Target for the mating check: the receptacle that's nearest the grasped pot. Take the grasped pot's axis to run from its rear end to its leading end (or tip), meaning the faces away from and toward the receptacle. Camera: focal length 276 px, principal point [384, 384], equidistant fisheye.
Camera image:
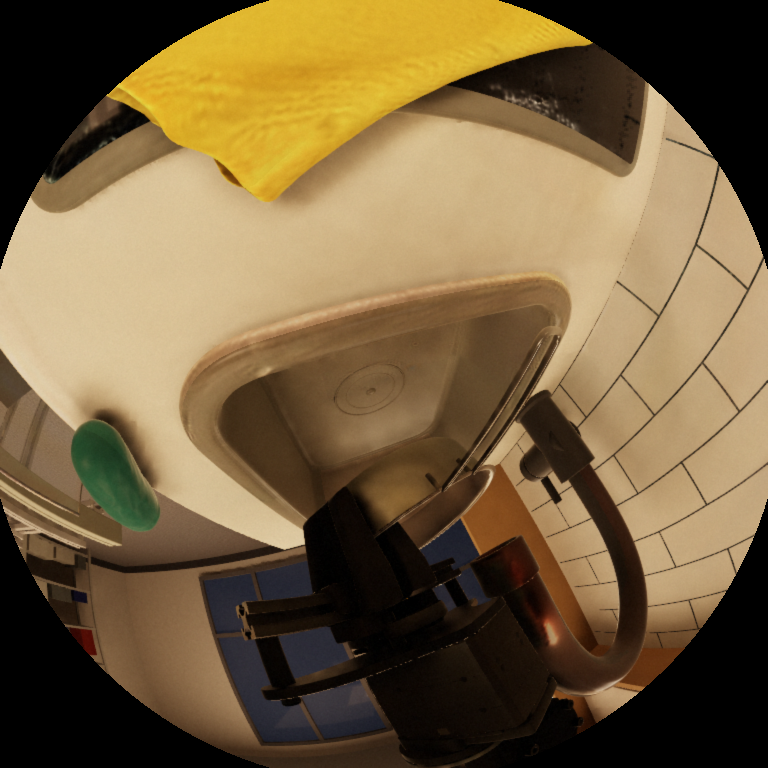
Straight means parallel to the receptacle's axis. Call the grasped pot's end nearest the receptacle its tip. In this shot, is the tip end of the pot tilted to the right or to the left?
It's tilted to the left.
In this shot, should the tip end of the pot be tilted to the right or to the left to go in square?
It should be tilted to the right.
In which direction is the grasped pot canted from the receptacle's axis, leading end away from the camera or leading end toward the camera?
Away
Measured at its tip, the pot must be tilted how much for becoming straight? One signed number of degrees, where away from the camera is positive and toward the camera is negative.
-5°
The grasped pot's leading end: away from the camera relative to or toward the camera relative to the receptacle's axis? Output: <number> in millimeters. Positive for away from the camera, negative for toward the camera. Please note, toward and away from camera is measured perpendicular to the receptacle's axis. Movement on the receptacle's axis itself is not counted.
-19.6
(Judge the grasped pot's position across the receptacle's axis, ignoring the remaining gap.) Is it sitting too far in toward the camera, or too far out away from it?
Too far in toward the camera
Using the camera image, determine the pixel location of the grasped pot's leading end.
[391, 491]
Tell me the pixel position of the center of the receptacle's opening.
[408, 467]
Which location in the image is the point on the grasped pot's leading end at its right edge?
[452, 448]
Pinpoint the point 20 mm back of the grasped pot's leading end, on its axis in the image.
[412, 519]
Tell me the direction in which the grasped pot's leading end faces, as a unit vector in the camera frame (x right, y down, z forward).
[-0.52, -0.57, 0.64]
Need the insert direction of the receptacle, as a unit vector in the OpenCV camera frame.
[-0.37, -0.71, 0.60]
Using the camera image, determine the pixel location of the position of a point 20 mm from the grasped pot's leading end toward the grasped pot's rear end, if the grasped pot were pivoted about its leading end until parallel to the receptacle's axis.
[406, 523]
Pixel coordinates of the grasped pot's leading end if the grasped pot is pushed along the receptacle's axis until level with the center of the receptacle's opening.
[381, 467]
